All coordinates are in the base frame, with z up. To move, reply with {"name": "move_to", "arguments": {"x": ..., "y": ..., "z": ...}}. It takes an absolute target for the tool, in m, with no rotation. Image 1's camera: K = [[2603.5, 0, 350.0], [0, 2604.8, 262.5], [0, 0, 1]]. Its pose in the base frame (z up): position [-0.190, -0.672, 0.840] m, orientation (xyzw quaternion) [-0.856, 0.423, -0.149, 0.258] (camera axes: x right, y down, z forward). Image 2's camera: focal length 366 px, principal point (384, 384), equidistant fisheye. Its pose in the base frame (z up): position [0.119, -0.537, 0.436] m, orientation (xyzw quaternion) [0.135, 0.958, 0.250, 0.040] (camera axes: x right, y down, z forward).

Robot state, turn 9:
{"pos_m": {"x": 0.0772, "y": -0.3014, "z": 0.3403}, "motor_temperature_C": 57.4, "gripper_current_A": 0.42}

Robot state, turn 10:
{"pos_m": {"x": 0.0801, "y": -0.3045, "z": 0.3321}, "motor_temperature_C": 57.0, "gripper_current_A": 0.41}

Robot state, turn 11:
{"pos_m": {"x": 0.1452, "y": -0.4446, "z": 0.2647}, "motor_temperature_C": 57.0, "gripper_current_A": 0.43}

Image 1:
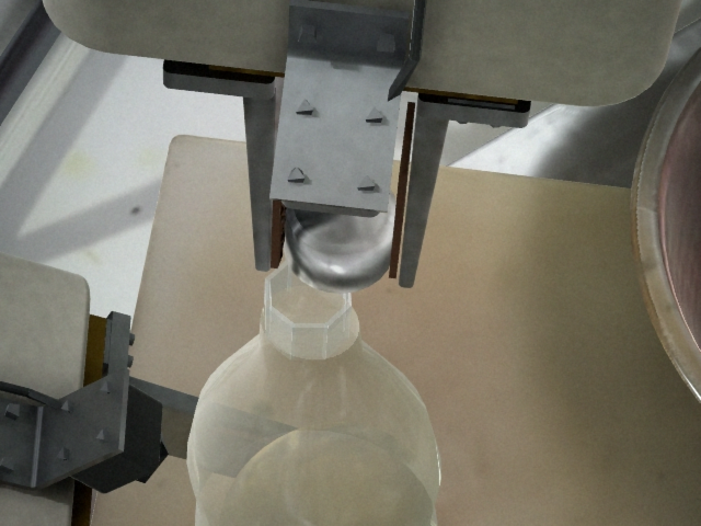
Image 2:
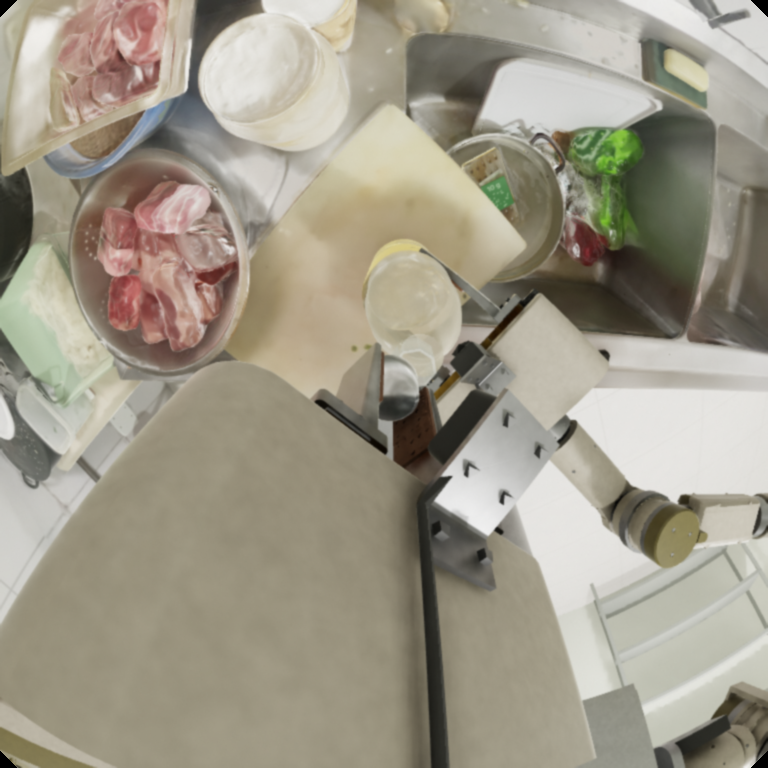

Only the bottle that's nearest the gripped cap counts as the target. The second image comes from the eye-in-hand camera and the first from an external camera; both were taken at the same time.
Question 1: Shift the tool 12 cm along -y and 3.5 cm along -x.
{"name": "move_to", "arguments": {"x": 0.1102, "y": -0.5646, "z": 0.2647}}

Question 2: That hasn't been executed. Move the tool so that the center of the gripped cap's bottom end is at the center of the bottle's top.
{"name": "move_to", "arguments": {"x": 0.1308, "y": -0.4452, "z": 0.2608}}

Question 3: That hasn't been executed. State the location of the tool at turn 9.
{"x": 0.0772, "y": -0.3014, "z": 0.3403}
